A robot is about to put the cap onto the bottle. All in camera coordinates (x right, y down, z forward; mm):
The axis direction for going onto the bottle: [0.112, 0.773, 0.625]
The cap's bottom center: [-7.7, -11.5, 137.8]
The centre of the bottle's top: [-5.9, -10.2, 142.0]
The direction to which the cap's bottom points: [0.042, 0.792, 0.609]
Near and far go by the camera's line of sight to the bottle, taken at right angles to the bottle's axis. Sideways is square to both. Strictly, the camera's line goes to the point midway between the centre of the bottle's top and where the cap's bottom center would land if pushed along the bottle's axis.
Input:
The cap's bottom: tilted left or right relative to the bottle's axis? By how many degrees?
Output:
4 degrees left
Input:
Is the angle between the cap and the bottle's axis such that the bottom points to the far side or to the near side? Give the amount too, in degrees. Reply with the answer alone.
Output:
1 degree to the near side
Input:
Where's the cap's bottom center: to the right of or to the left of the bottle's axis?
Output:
left
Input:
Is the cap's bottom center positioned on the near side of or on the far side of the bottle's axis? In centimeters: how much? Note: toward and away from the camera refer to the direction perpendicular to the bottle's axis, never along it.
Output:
0.23 cm to the near side
